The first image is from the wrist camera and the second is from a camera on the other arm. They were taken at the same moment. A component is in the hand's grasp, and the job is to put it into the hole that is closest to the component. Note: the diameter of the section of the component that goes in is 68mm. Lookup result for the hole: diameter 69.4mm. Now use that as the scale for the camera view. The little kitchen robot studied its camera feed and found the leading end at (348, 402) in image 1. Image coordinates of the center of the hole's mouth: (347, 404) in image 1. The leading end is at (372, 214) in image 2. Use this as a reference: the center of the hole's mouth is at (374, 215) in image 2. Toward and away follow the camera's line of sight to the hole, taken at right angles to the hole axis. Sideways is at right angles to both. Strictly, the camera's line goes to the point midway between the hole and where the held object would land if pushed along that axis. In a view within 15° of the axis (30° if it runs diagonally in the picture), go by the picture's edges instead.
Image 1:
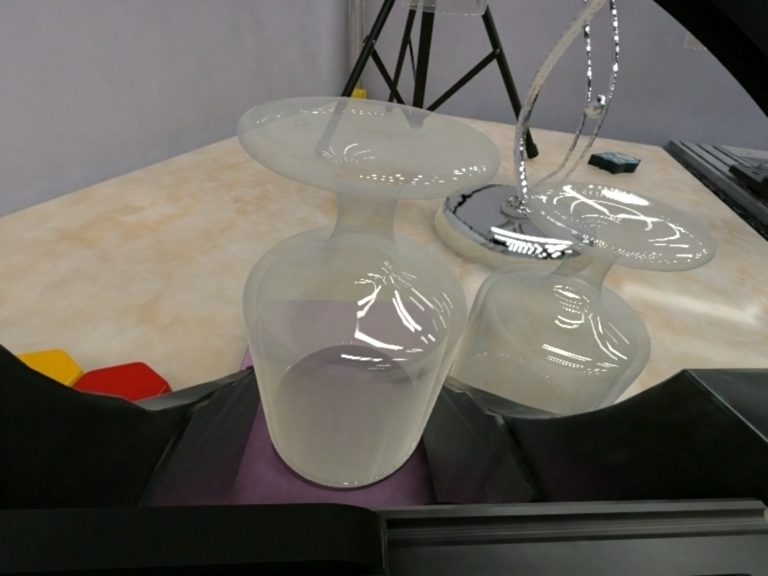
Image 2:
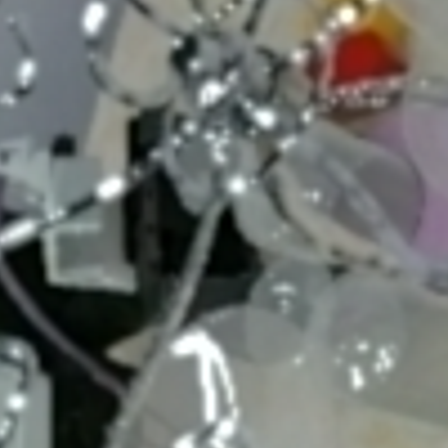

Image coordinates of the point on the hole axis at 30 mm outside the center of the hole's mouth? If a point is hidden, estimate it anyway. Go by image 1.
(347, 362)
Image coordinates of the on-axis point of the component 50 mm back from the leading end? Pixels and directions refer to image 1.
(355, 324)
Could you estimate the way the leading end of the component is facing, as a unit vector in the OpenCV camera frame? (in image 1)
[-0.12, 0.76, 0.64]
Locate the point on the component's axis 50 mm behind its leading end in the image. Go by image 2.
(306, 189)
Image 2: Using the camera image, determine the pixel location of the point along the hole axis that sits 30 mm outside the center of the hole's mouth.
(336, 197)
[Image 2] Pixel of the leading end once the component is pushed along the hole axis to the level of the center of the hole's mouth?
(374, 216)
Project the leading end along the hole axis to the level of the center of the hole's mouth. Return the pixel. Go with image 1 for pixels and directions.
(348, 404)
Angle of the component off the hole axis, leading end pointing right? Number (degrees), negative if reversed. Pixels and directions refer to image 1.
-3.0
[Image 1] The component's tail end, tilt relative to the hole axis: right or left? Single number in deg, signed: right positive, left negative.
3.0
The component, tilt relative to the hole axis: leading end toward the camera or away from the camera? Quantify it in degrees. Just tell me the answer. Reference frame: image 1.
away, 1.2 degrees
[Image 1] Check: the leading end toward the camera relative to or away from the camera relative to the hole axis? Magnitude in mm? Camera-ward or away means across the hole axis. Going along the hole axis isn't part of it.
0 mm
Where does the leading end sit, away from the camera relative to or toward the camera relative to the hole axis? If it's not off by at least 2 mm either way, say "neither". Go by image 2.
neither
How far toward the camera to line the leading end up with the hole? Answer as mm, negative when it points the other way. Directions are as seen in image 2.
0
